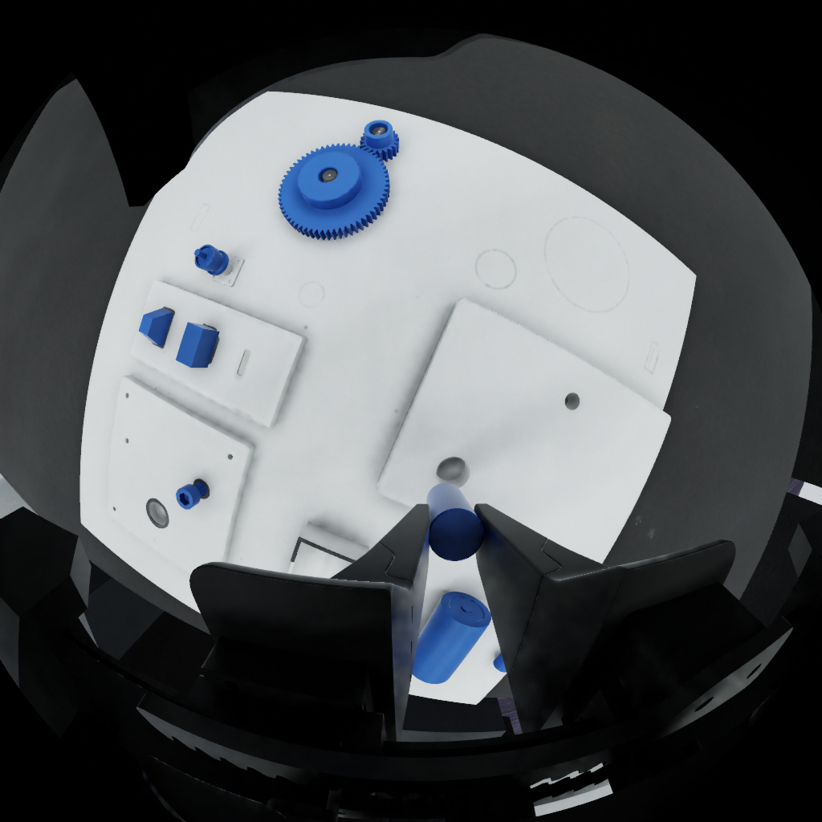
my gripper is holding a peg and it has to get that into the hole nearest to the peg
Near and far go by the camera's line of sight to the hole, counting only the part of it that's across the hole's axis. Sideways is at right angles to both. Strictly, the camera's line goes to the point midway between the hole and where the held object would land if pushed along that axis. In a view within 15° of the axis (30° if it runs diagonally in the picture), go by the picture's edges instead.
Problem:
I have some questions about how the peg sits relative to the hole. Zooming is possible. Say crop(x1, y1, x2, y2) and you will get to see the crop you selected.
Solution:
crop(330, 440, 510, 620)
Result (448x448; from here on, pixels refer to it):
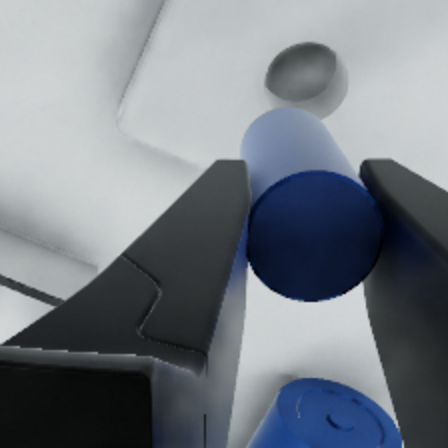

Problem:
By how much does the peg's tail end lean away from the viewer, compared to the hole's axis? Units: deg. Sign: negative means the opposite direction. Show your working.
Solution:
Leading end at [286, 152]
30 mm back along its center line: [303, 195]
If it were straight, that would be at [310, 231]
The difference has a component of 35.3 px toward the viewer
At about 6.36 px/mm, that's 35.3 / 6.36 = 5.6 mm
Its tail end leans asin(5.6 / 30) = 11° that way, so its leading end points away from the viewer
Answer: -11

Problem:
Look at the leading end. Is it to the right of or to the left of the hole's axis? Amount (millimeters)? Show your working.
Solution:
Leading end at [286, 152], hole at [306, 83]
Gap along the axis ≈ 24.9 mm
Pushed straight in, it lands at [272, 105]
Its miss has a component of 40.1 px to the left
Scale that way ≈ 5.01 px/mm
Offset = 40.1 / 5.01 = 8.0 mm
Answer: 8.0 mm left

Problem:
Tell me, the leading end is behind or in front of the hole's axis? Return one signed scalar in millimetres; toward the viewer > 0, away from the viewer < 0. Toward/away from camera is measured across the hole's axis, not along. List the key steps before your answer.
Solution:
Leading end at [286, 152], hole at [306, 83]
Gap along the axis ≈ 24.9 mm
Pushed straight in, it lands at [272, 105]
Its miss has a component of 8.6 px away from the viewer
Scale that way ≈ 4.69 px/mm
Offset = 8.6 / 4.69 = 1.8 mm
Answer: -1.8

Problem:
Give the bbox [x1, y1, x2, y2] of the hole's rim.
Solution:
[264, 43, 348, 122]

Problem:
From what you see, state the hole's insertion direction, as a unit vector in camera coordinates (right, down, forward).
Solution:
[-0.02, -0.11, 0.99]

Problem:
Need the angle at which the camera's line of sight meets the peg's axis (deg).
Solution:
12

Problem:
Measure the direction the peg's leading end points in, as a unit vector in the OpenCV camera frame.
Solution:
[0.03, 0.07, 1.00]
